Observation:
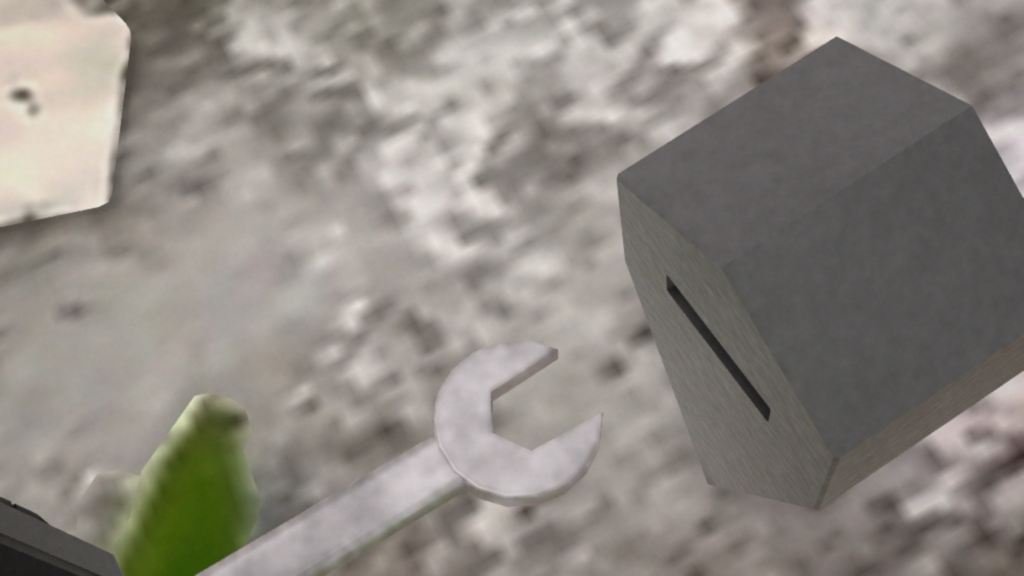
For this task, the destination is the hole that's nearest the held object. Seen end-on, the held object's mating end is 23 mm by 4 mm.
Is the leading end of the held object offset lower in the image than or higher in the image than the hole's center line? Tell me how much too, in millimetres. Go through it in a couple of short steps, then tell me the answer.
Leading end at (580, 385), hole at (716, 347)
Gap along the axis ≈ 21.2 mm
Pushed straight in, it lands at (707, 302)
Its miss has a component of 42.8 px up in the image
Scale that way ≈ 7.04 px/mm
Offset = 42.8 / 7.04 = 6.1 mm
Answer: higher, 6.1 mm
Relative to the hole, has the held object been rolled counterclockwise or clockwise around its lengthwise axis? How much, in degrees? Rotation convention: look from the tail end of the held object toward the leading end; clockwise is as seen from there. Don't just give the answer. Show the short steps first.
Across its leading end, its midline runs from (550, 344) to (610, 427)
Matched to the hole, that would run from (550, 343) to (610, 427)
So it's rolled about 1° counterclockwise
Answer: counterclockwise, 1°
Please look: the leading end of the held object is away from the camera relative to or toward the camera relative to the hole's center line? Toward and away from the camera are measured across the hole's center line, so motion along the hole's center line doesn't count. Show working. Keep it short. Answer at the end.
Leading end at (580, 385), hole at (716, 347)
Gap along the axis ≈ 21.2 mm
Pushed straight in, it lands at (707, 302)
Its miss has a component of 17.1 px toward the camera
Scale that way ≈ 1.58 px/mm
Offset = 17.1 / 1.58 = 10.8 mm
Answer: toward
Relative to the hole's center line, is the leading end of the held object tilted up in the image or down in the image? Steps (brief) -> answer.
Leading end at (580, 385)
30 mm back along its center line: (389, 498)
If it were straight, that would be at (394, 505)
The difference has a component of 8.2 px up in the image
At about 7.54 px/mm, that's 8.2 / 7.54 = 1.1 mm
Its tail end leans asin(1.1 / 30) = 2° that way, so its leading end points down in the image
Answer: down
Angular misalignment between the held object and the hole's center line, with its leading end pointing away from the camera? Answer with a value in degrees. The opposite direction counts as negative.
7
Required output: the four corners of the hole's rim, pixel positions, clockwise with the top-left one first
(666, 273), (770, 409), (768, 422), (666, 290)
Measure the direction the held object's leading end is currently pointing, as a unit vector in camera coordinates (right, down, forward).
[0.85, -0.48, 0.23]
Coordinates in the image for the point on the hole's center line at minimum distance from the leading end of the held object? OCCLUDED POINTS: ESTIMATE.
(596, 426)
